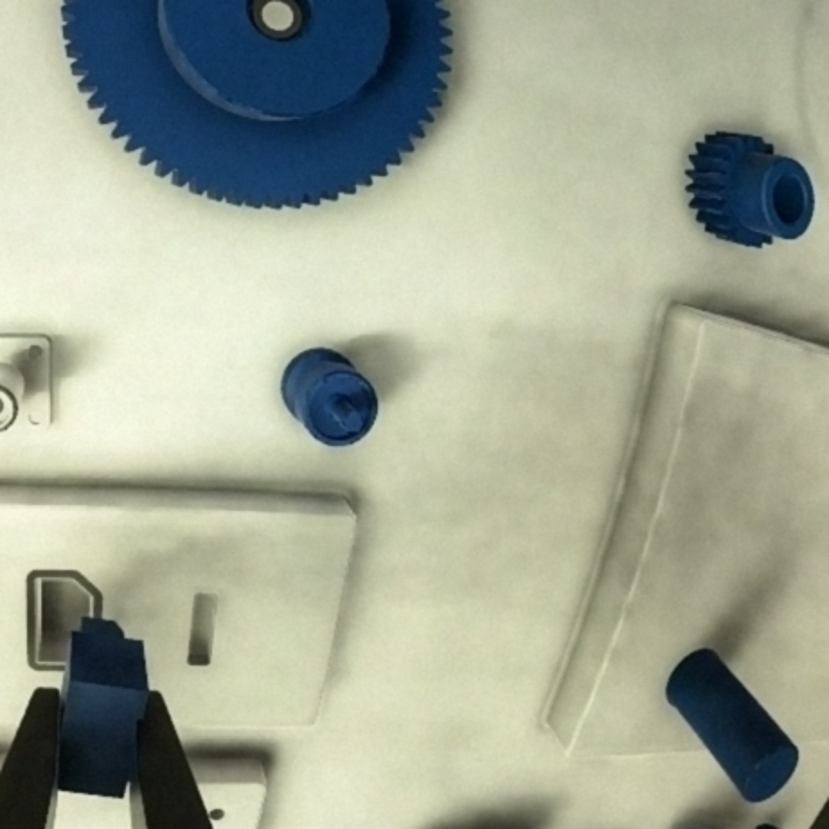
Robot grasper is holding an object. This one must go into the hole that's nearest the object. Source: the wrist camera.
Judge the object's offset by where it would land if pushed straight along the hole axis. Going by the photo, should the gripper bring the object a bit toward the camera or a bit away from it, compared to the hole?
A bit toward the camera, 1 mm.
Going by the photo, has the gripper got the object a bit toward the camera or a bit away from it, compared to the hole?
A bit away from the camera, 1 mm.
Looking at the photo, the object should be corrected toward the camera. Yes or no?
Yes
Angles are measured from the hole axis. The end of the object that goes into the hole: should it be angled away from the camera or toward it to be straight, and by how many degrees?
Toward the camera, 4°
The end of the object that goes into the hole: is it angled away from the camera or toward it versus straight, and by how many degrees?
Away from the camera, 4°
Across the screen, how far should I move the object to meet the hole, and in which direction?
6 mm to the left
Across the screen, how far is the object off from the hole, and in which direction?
6 mm to the right
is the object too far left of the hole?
no
